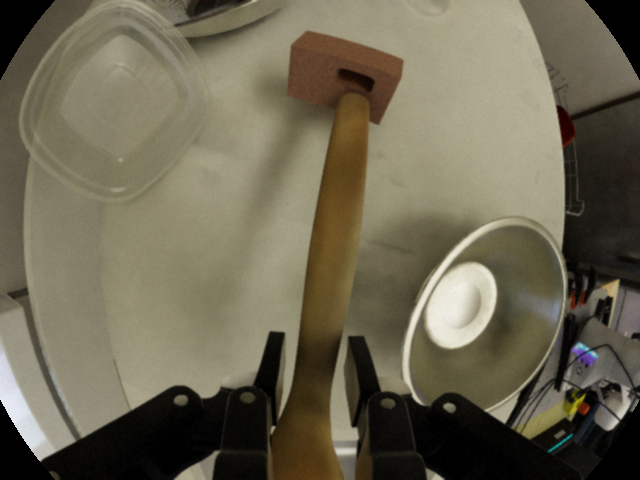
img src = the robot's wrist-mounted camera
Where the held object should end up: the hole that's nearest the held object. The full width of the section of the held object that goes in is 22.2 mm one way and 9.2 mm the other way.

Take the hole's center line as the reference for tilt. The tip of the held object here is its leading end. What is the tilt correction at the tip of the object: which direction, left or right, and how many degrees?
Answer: Right, 9°
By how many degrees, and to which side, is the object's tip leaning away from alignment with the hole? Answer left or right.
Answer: 9 degrees, left
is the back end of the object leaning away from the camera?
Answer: yes
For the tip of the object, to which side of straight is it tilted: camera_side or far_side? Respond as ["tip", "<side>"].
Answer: ["tip", "camera_side"]
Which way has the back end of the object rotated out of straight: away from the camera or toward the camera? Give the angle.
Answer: Away from the camera, 4°
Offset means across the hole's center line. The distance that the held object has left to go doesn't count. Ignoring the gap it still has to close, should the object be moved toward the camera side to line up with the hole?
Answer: Yes
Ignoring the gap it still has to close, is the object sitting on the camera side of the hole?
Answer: No
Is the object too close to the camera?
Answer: No.
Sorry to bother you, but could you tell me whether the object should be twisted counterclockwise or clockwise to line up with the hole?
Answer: Clockwise
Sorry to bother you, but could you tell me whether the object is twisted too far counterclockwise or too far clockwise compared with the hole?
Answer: Counterclockwise
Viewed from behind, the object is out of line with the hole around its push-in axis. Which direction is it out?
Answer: Counterclockwise
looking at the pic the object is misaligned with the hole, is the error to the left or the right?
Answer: to the right
